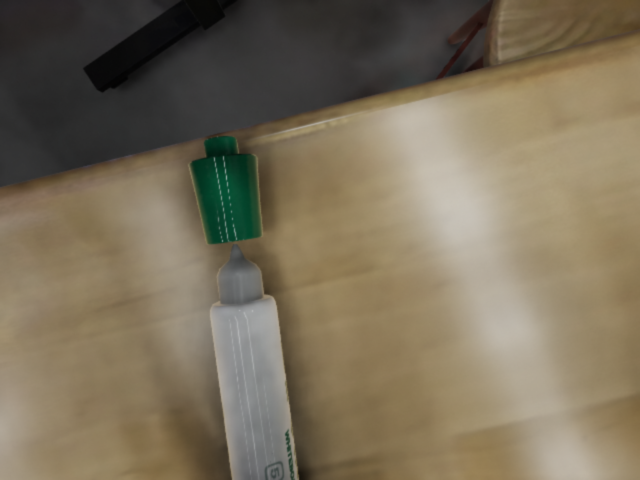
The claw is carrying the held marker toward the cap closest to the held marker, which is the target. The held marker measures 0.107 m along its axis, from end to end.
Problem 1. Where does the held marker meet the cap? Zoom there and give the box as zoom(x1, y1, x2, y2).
zoom(140, 190, 340, 390)
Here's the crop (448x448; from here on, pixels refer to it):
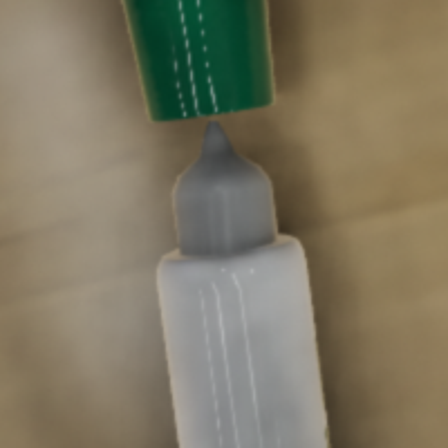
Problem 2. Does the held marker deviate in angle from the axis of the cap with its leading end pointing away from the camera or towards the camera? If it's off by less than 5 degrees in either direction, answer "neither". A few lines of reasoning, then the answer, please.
Leading end at (212, 121)
30 mm back along its center line: (245, 369)
If it were straight, that would be at (249, 368)
The difference has a component of 0.7 px towards the camera
At about 2.17 px/mm, that's 0.7 / 2.17 = 0.3 mm
Its back end leans asin(0.3 / 30) = 1° that way, so its leading end points away from the camera
=> neither
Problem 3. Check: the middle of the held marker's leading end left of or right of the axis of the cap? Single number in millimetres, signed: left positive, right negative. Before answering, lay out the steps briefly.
Leading end at (212, 121), cap at (213, 113)
Gap along the axis ≈ 0.9 mm
Pushed straight in, it lands at (211, 113)
Its miss has a component of 1.4 px left
Scale that way ≈ 8.5 px/mm
Offset = 1.4 / 8.5 = 0.2 mm
=> 0.2
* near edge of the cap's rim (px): (213, 114)
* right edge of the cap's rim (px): (270, 104)
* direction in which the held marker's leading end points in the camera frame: [-0.12, -0.99, -0.04]
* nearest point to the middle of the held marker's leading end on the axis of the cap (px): (214, 120)
